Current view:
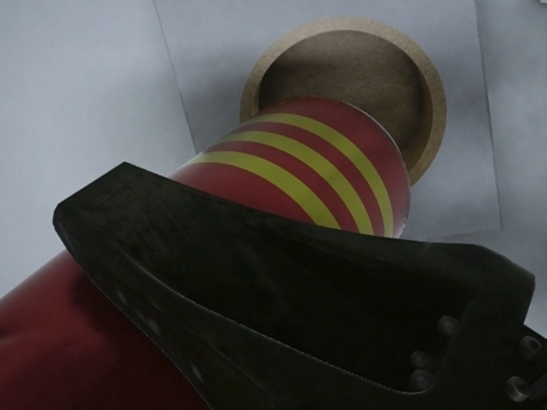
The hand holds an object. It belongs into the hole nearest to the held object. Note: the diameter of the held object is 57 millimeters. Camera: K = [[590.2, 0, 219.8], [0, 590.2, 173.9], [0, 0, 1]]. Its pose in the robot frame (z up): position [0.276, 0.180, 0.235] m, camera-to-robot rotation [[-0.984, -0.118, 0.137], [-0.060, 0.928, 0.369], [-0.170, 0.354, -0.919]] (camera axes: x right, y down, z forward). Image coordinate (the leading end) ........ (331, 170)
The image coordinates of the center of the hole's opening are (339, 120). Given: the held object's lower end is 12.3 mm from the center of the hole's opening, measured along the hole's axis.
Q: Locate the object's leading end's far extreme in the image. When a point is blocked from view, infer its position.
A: (336, 237)

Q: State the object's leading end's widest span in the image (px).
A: 158

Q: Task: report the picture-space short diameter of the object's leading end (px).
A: 127

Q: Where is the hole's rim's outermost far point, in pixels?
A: (341, 201)

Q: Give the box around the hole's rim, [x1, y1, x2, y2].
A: [251, 30, 432, 201]

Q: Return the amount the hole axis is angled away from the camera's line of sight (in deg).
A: 16

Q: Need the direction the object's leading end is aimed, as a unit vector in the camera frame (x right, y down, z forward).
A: [0.55, -0.43, 0.71]

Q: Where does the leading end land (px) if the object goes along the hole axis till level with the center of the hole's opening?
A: (331, 158)

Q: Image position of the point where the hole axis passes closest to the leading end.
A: (340, 131)

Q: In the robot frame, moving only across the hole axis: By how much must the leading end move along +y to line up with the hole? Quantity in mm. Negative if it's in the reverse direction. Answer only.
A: -13.4

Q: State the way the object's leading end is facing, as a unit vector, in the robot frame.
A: [-0.40, -0.17, -0.90]

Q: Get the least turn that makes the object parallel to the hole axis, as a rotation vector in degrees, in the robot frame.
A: [10, -24, 0]

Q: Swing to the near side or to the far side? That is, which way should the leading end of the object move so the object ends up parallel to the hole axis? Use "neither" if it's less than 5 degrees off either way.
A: far side

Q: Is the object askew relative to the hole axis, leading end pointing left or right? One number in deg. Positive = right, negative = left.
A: 25

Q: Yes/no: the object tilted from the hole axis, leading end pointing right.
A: yes

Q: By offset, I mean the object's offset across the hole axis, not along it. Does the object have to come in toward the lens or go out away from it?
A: in

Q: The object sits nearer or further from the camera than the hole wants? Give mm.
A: Further, 13.0 mm.

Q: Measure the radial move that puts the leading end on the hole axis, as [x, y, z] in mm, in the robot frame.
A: [-1.1, -13.4, 0.0]
